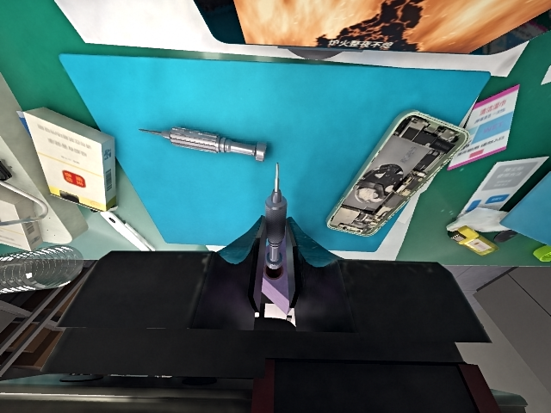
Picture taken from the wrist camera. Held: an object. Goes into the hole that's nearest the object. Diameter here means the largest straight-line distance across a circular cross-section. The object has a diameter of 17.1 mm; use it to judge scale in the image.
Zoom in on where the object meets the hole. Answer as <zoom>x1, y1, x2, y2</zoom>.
<zoom>220, 200, 320, 300</zoom>
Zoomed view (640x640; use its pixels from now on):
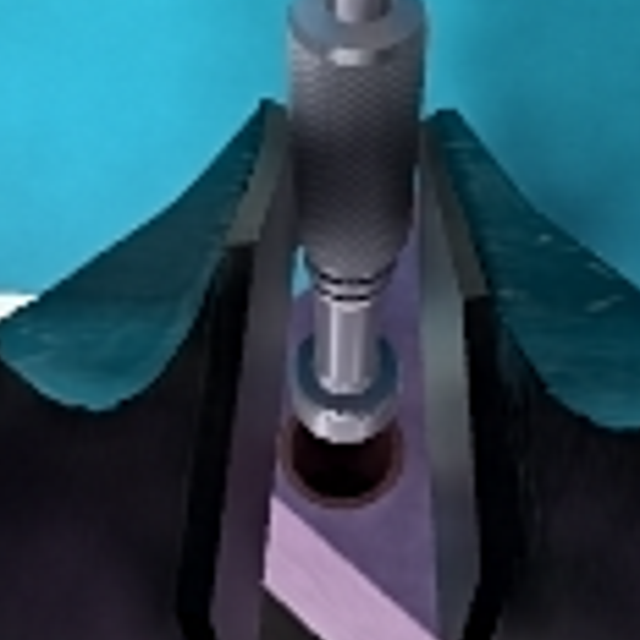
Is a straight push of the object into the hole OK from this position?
Yes. It's lined up and straight, so slide it straight in.
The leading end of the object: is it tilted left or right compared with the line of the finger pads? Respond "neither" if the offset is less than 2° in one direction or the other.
neither
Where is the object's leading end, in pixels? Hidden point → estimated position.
(345, 395)
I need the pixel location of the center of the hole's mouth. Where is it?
(341, 449)
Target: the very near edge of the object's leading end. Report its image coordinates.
(342, 445)
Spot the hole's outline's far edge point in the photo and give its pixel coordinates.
(344, 402)
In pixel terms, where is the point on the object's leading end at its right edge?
(399, 398)
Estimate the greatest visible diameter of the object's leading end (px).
107
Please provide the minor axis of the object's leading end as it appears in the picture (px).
96
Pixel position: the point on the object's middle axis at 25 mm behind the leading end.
(348, 306)
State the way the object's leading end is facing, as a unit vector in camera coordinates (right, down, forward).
[-0.02, 0.73, 0.68]
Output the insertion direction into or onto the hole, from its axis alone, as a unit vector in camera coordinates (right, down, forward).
[-0.04, 0.75, 0.66]
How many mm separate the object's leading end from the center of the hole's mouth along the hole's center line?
17.4 mm
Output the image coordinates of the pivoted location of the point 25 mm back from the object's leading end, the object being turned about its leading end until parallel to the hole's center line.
(351, 302)
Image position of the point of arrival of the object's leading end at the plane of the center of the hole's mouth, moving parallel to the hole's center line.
(342, 450)
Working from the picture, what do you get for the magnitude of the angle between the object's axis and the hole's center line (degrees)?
2
